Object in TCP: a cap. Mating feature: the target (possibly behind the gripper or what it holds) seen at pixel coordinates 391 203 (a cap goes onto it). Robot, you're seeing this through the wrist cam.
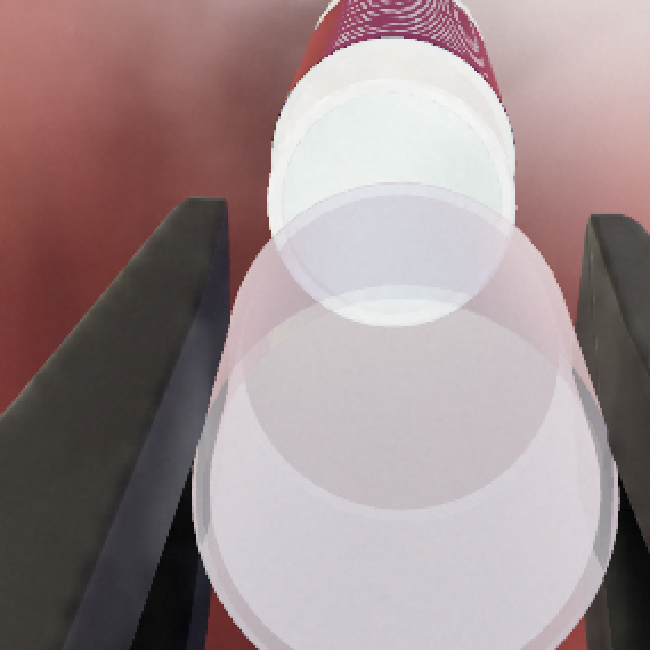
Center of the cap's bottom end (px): [400, 352]
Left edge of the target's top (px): [266, 202]
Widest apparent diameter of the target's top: 252 px
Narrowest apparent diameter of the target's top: 244 px
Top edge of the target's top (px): [391, 78]
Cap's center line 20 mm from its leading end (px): [403, 467]
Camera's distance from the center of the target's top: 16.0 cm
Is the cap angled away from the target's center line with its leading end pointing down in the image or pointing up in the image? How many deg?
Up, 2 degrees
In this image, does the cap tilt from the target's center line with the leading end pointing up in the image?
Yes
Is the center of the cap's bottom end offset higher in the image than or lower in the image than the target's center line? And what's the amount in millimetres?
Lower, 4 mm
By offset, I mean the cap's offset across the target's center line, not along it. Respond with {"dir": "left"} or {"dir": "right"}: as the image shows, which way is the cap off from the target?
{"dir": "right"}
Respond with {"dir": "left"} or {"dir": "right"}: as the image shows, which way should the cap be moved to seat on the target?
{"dir": "left"}
